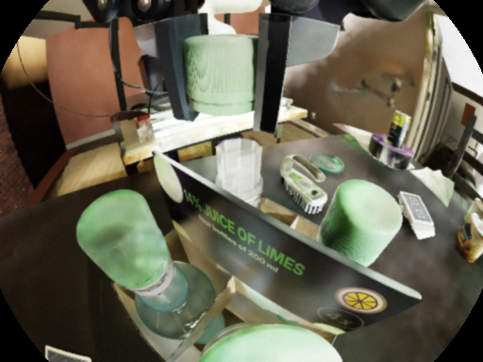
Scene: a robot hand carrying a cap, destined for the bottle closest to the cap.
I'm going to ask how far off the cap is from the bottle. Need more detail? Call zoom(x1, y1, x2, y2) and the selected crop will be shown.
zoom(100, 0, 360, 260)
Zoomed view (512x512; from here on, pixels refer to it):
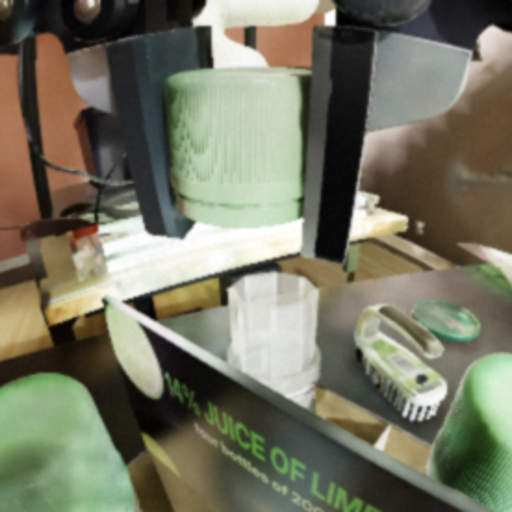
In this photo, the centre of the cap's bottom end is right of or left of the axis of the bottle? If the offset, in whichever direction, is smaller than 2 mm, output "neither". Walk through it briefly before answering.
Bottom at (247, 196), bottle at (272, 288)
Gap along the axis ≈ 23.2 mm
Pushed straight on, it lands at (251, 309)
Its miss has a component of 21.5 px left
Scale that way ≈ 4.63 px/mm
Offset = 21.5 / 4.63 = 4.6 mm
Answer: Left
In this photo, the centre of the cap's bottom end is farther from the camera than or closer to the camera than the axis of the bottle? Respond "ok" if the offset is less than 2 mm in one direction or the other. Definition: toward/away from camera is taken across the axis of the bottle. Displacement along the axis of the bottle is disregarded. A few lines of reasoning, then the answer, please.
Bottom at (247, 196), bottle at (272, 288)
Gap along the axis ≈ 23.2 mm
Pushed straight on, it lands at (251, 309)
Its miss has a component of 20.0 px closer to the camera
Scale that way ≈ 2.09 px/mm
Offset = 20.0 / 2.09 = 9.6 mm
Answer: Closer
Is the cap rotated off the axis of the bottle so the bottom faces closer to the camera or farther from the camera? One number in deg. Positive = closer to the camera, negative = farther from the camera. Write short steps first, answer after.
If it were straight, the cap would be seen about 79° from end-on
It's seen about 67° from end-on
Its rear end leans 79 - 67 = 12° closer to the camera, so its bottom points farther from the camera
Answer: -12
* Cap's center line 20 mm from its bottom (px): (247, 86)
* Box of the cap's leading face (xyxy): [177, 173, 318, 229]
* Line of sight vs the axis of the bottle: 64°
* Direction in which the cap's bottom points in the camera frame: [-0.03, 0.66, 0.75]
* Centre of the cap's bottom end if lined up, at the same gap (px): (272, 187)
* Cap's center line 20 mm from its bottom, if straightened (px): (245, 86)
